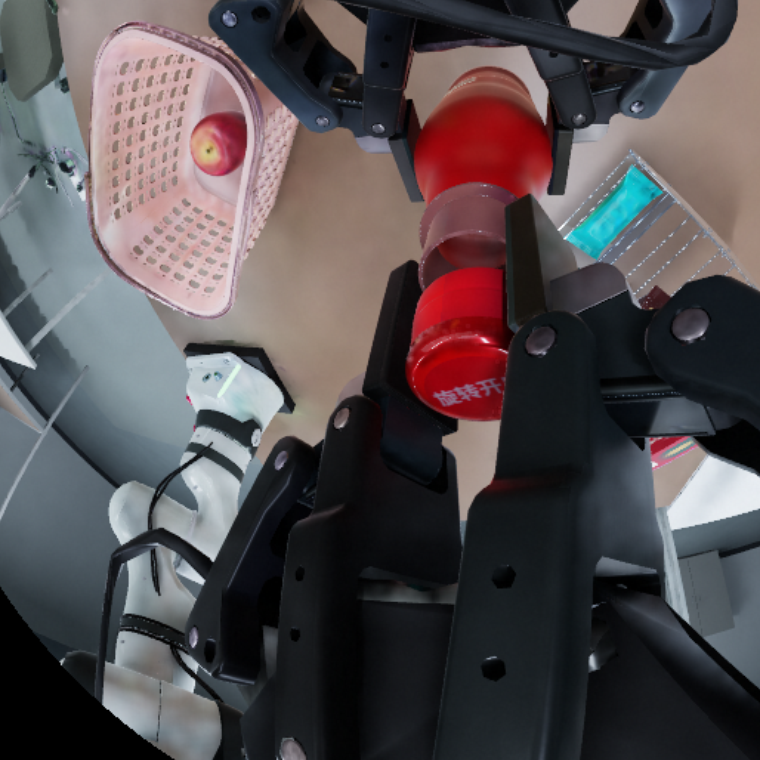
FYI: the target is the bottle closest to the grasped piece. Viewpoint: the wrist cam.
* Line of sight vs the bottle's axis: 36 deg
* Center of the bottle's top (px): (473, 279)
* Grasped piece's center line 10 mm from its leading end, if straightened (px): (480, 349)

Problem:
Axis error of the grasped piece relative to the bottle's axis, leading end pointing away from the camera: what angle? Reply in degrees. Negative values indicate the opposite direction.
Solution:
-4

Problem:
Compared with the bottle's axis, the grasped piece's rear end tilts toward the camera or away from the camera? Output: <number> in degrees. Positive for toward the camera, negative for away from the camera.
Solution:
-4

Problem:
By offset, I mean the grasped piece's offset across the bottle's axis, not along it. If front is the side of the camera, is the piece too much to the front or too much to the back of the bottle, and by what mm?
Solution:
Too much to the back, 7.6 mm.

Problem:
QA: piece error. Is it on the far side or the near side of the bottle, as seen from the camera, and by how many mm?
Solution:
Far side, 7.6 mm
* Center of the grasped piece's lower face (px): (481, 316)

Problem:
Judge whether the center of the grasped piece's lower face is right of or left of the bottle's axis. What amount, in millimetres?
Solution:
2.3 mm right

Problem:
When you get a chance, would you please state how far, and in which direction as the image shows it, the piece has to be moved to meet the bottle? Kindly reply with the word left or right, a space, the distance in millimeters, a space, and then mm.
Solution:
left 2.3 mm
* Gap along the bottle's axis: 2.9 mm
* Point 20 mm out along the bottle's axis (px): (467, 348)
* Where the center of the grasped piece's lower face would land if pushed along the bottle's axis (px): (482, 308)
